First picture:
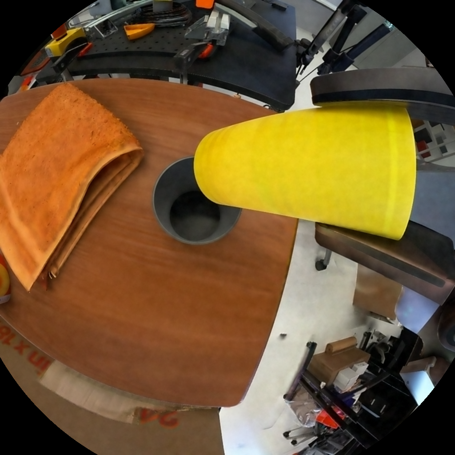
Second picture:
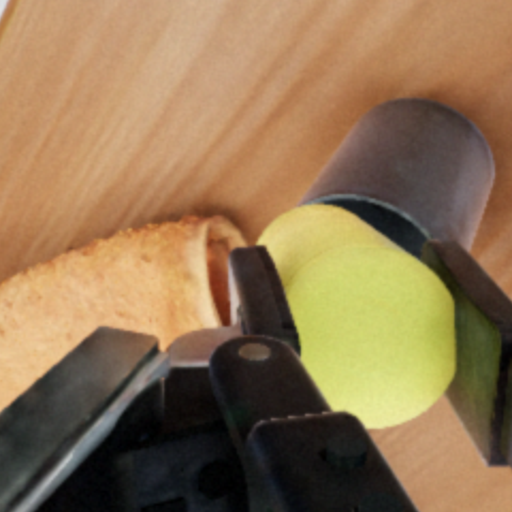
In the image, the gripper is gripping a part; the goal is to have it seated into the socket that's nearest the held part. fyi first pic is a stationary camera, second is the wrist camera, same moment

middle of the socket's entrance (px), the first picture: (197, 197)
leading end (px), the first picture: (226, 166)
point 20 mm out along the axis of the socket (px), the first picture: (200, 184)
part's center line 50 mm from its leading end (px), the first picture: (369, 168)
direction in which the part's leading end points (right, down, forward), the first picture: [-0.66, -0.20, 0.72]
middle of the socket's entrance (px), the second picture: (359, 274)
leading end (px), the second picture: (317, 269)
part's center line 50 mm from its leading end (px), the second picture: (358, 324)
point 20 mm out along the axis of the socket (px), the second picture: (334, 321)
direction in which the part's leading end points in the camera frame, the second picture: [0.07, -0.03, 1.00]
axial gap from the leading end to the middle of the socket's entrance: 19 mm
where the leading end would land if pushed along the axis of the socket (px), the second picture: (342, 228)
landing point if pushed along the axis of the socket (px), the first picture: (218, 181)
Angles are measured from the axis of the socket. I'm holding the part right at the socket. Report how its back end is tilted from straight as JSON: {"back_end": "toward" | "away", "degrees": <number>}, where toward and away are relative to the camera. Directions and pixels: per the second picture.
{"back_end": "toward", "degrees": 32}
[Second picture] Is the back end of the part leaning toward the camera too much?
Yes
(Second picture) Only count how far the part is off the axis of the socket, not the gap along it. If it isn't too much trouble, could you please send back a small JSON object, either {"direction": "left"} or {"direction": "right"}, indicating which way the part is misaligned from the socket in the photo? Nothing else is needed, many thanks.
{"direction": "left"}
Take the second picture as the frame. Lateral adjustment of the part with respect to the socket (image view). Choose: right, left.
Right
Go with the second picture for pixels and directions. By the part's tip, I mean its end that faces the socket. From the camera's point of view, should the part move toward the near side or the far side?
Toward the far side.
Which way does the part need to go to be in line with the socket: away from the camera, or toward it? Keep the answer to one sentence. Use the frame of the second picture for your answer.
It needs to go away from the camera.
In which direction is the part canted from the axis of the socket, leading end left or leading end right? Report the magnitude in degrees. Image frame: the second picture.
left, 13°
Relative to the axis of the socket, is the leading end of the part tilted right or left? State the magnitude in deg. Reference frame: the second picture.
left, 13°
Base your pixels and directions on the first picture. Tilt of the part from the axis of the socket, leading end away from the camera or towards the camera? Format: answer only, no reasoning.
away
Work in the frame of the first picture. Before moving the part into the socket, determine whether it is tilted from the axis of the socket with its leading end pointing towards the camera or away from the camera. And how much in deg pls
away, 6°
